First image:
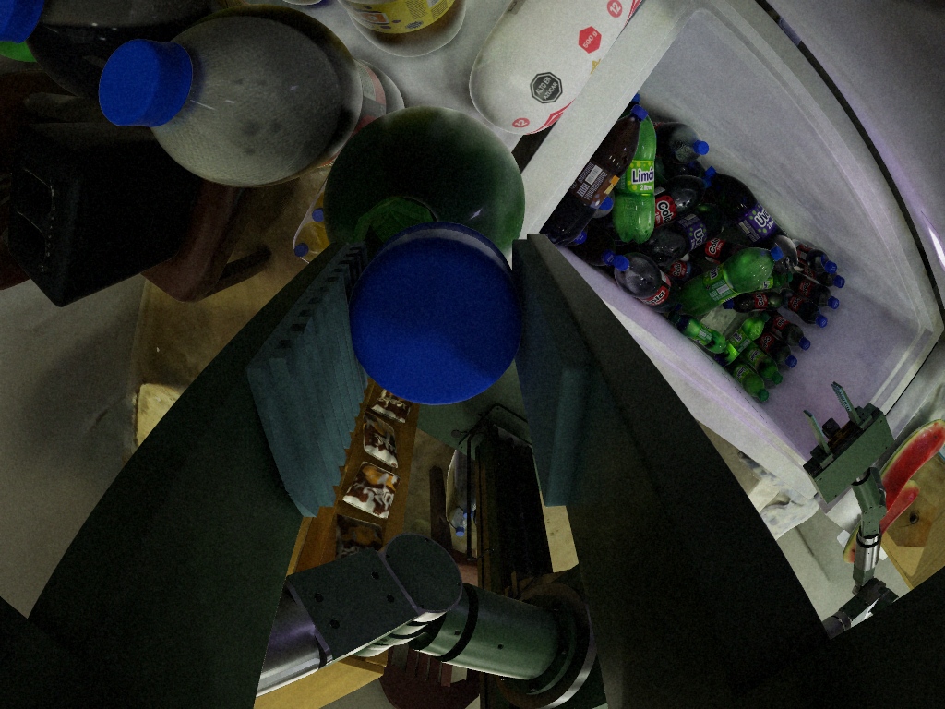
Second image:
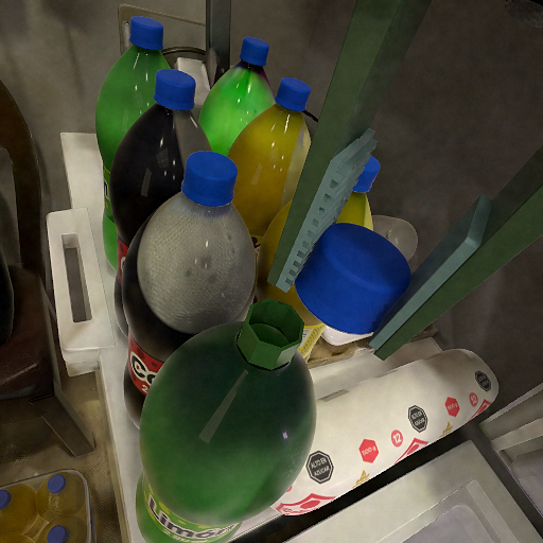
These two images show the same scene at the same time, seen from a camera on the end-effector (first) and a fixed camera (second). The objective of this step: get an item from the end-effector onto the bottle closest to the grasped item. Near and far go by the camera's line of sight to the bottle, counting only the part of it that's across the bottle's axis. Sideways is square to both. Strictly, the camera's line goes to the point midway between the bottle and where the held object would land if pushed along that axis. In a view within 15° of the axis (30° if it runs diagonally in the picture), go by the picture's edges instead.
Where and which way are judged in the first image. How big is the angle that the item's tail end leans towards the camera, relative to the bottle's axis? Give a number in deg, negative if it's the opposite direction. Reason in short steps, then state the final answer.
If it were straight, the item would be seen about 20° from end-on
It's seen about 16° from end-on
Its tail end leans 20 - 16 = 4° closer to the camera, so its leading end points farther from the camera
Answer: +4

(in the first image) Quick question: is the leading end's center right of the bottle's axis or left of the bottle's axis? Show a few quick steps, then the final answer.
Leading end at (438, 299), bottle at (391, 249)
Gap along the axis ≈ 34.4 mm
Pushed straight on, it lands at (447, 256)
Its miss has a component of 53.5 px right
Scale that way ≈ 3.58 px/mm
Offset = 53.5 / 3.58 = 14.9 mm
Answer: right
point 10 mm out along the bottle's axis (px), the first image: (385, 258)
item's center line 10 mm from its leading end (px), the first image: (436, 314)
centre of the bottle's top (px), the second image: (275, 323)
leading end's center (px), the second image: (339, 294)
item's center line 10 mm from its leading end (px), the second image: (354, 272)
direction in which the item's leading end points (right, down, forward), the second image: [-0.33, 0.69, 0.64]
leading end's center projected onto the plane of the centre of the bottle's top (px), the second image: (304, 350)

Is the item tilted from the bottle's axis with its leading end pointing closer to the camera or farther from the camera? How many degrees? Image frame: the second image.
4 degrees closer
